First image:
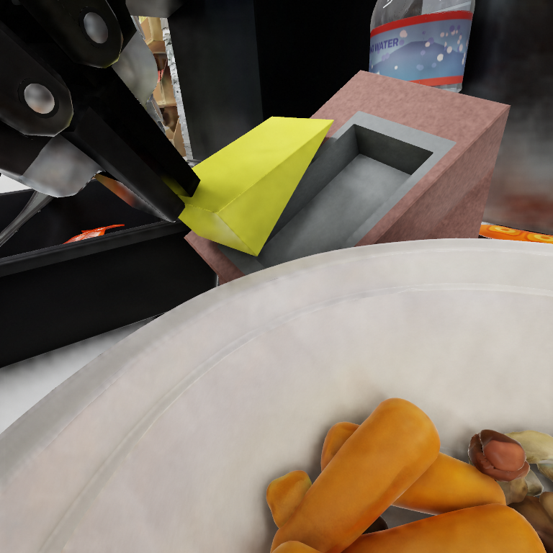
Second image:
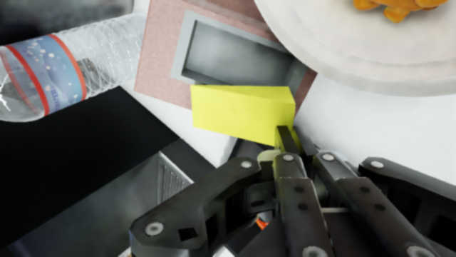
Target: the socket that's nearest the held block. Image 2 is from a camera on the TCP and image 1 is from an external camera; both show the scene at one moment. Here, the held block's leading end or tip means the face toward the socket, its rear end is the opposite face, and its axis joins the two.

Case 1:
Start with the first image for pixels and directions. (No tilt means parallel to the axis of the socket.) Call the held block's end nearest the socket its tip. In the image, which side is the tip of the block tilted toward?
Right
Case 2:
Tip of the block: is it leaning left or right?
Right.
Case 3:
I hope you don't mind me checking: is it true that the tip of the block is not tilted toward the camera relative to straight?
Yes
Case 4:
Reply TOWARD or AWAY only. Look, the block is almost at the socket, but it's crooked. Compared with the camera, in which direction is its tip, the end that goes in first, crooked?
AWAY
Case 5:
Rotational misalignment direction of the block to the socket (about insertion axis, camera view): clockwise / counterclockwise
counterclockwise
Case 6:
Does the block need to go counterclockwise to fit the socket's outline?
No
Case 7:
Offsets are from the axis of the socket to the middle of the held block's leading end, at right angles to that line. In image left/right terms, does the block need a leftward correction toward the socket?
No
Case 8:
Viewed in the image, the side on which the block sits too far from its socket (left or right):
Left
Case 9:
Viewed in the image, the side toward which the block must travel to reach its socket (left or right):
Right
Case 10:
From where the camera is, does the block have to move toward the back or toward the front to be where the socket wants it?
front
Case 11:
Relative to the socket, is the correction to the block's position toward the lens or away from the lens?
Toward the lens
